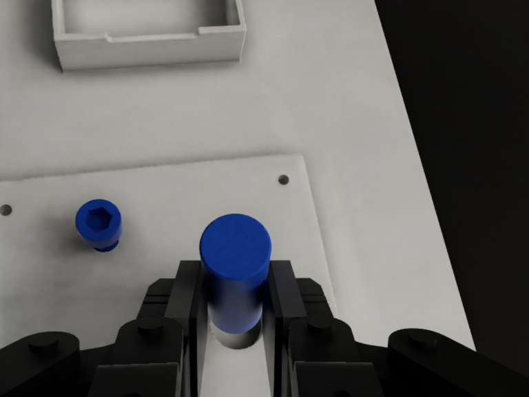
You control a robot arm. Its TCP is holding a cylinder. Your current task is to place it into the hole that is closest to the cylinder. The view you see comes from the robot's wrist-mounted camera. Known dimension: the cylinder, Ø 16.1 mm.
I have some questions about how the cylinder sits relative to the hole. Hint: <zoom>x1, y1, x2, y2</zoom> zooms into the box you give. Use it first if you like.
<zoom>160, 220, 310, 370</zoom>
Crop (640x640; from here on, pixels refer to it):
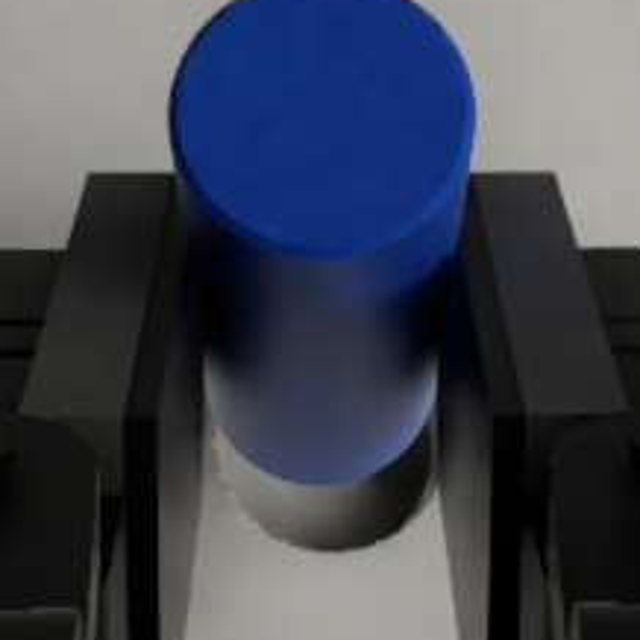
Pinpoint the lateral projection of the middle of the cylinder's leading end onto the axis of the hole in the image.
[349, 405]
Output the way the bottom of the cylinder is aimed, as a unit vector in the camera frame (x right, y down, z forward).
[-0.04, 0.44, 0.90]
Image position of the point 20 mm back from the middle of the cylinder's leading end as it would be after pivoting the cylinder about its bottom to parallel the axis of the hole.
[358, 312]
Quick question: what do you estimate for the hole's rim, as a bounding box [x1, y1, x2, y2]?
[214, 314, 447, 550]
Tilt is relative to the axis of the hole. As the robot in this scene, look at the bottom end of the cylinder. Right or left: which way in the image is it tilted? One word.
right
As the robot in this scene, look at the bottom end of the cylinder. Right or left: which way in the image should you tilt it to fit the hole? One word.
left
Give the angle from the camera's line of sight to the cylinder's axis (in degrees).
16
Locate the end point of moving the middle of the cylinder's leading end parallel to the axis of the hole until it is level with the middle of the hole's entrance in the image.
[304, 399]
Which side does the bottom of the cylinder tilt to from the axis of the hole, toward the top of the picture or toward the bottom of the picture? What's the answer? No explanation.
Down
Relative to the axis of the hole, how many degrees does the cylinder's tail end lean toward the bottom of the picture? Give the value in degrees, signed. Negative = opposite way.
-5
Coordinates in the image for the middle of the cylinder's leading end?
[321, 372]
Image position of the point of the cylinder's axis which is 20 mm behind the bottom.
[321, 283]
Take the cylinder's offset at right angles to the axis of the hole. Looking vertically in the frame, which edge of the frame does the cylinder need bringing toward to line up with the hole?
The bottom edge
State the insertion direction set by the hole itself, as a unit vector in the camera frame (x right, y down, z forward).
[-0.16, 0.36, 0.92]
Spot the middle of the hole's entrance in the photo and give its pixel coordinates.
[331, 430]
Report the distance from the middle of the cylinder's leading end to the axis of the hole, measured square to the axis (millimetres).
3.0
